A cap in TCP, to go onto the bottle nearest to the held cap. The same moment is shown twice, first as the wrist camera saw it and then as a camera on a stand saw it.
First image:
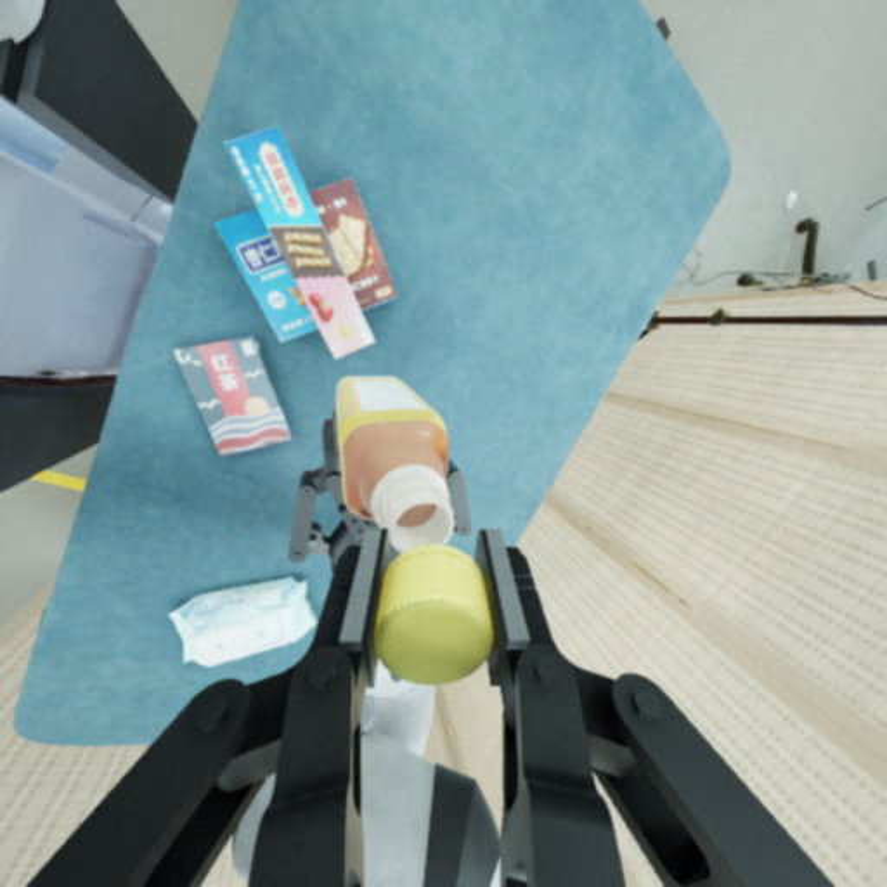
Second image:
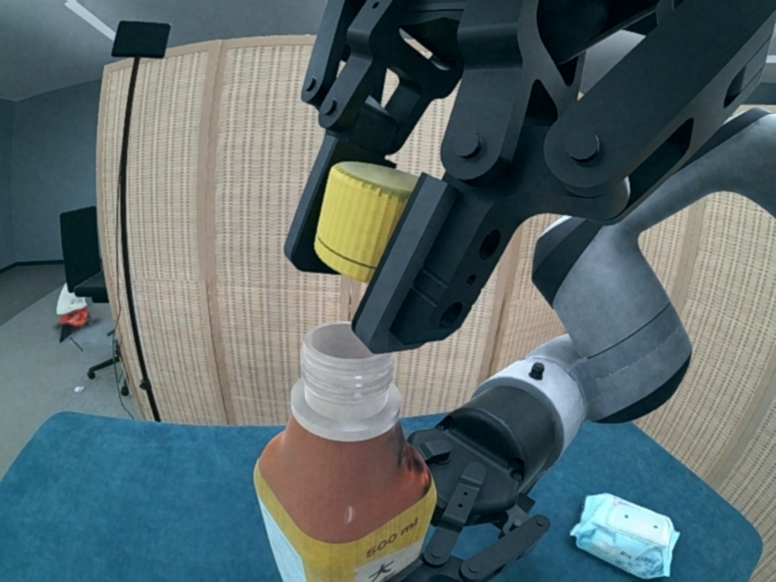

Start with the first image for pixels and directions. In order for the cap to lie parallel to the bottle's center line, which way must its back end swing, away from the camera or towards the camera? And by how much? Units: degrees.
away, 5 degrees

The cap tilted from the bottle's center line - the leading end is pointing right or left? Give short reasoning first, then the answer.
Leading end at (433, 584)
20 mm back along its center line: (434, 642)
If it were straight, that would be at (454, 639)
The difference has a component of 19.6 px left
At about 4.02 px/mm, that's 19.6 / 4.02 = 4.9 mm
Its back end leans asin(4.9 / 20) = 14° that way, so its leading end points right
=> right

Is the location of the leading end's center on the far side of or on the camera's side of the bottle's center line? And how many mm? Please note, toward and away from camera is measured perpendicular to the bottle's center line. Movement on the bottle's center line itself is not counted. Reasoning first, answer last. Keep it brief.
The first image: leading end at (433, 584), bottle at (422, 529)
The second image: leading end at (373, 257), bottle at (348, 339)
Let g be the gap along the axis, d the offset away from the first image's camera, and s the offset to the right in the first image
s ≈ -3.8 mm
In the first image it looks 16.6 mm out along the axis: 0.6 g + 0.8 d + 0.02 s = 16.6
In the second image it looks 21.1 mm out along the axis: 0.9 g + 0.37 d + 0.25 s = 21.1
Solving: g = 23.0 mm, d = 3.6 mm
=> far side, 3.6 mm

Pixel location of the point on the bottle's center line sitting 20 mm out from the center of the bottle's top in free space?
(438, 564)

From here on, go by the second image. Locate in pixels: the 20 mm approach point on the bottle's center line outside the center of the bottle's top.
(352, 269)

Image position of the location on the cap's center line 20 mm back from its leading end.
(394, 182)

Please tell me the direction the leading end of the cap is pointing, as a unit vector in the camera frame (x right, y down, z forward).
[-0.26, 0.84, 0.47]

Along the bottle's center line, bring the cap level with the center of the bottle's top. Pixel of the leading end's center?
(367, 339)

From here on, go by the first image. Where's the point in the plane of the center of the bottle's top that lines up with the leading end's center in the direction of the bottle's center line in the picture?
(416, 540)

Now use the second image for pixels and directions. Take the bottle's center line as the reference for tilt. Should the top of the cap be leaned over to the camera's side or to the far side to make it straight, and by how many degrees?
To the far side, 12 degrees.

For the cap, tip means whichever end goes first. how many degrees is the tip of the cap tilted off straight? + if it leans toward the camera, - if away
-12°
